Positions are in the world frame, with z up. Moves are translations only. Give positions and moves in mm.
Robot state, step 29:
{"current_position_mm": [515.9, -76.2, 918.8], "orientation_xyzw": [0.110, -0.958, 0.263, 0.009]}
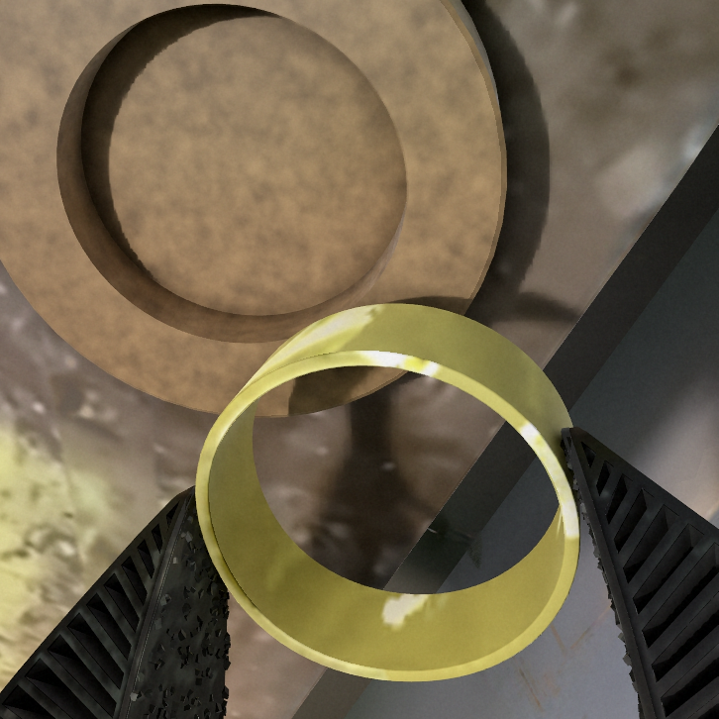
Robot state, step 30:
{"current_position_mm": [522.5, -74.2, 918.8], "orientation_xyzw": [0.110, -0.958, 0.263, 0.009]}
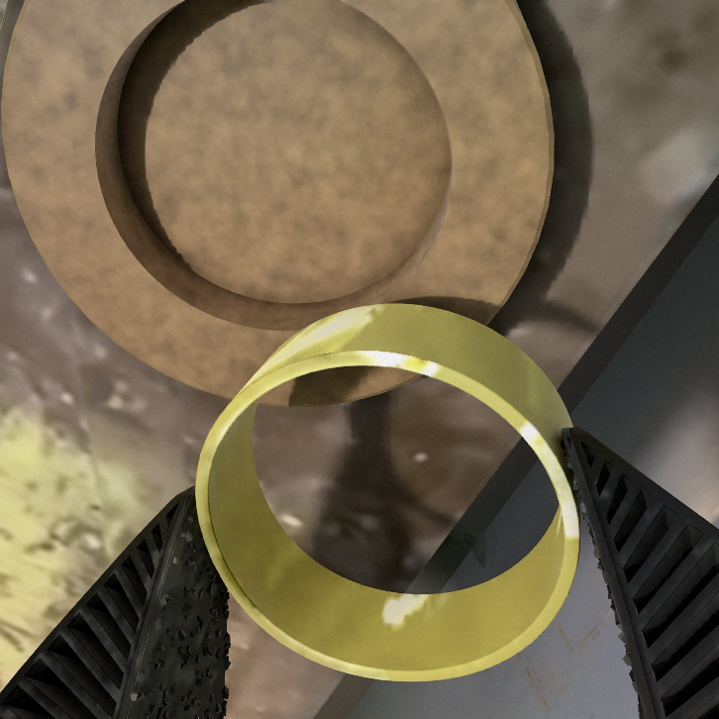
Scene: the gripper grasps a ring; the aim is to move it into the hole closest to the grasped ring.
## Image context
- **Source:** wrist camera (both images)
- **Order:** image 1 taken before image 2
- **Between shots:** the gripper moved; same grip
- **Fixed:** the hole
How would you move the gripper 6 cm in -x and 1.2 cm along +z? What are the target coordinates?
[462.5, -74.2, 930.8]
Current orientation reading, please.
[0.110, -0.958, 0.263, 0.009]
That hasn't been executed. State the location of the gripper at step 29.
[515.9, -76.2, 918.8]
